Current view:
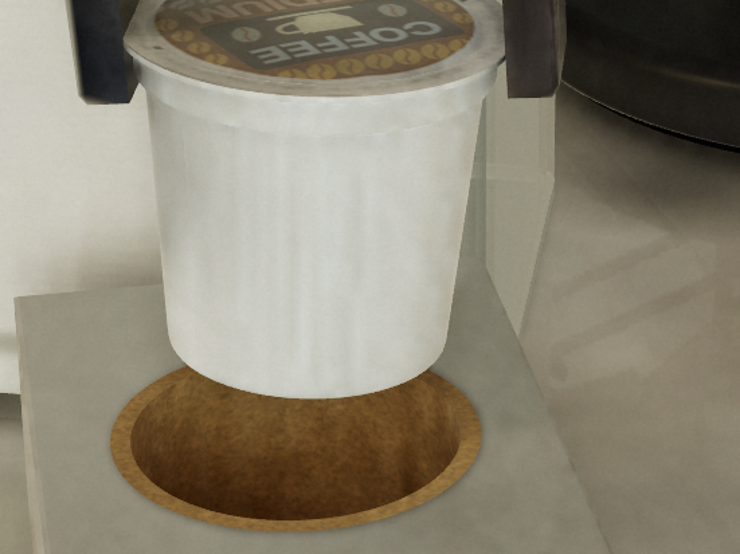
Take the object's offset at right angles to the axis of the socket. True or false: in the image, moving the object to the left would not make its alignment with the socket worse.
True

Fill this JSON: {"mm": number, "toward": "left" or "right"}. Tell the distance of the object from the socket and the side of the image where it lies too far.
{"mm": 2, "toward": "right"}

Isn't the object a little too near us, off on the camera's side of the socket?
No

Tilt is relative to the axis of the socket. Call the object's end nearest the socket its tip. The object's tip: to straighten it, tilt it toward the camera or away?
Away, by 2°.

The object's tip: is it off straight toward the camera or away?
Toward, by 2°.

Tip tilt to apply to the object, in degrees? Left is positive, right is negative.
-3°

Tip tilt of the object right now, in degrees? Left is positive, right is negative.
+3°
